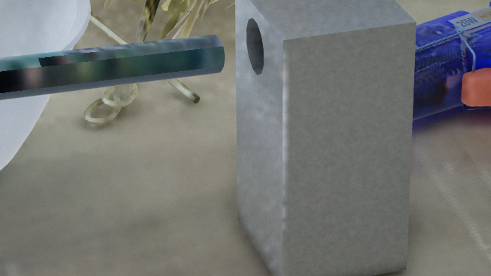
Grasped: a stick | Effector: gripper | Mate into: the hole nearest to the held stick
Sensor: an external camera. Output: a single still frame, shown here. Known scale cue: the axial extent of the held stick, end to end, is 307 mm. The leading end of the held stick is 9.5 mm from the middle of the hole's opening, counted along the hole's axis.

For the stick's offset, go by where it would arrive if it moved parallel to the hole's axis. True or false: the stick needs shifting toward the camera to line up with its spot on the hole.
True

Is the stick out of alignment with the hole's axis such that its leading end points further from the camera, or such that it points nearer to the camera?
further

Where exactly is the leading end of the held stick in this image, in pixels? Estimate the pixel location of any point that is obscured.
[215, 54]

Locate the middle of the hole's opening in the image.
[254, 46]

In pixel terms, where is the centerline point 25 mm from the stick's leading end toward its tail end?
[129, 63]

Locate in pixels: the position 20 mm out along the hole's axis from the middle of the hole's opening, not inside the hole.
[181, 56]

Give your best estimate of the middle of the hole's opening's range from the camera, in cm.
47.5 cm

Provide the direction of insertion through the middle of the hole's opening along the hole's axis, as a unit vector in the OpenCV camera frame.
[0.95, -0.14, 0.27]

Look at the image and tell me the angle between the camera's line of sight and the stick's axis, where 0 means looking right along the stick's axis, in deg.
62.1

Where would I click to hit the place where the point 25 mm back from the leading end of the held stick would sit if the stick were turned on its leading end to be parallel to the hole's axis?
[123, 66]

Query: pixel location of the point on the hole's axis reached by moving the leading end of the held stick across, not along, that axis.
[220, 51]

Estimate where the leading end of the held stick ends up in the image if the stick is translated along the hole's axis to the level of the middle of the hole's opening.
[250, 49]

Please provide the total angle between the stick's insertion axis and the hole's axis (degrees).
12.9
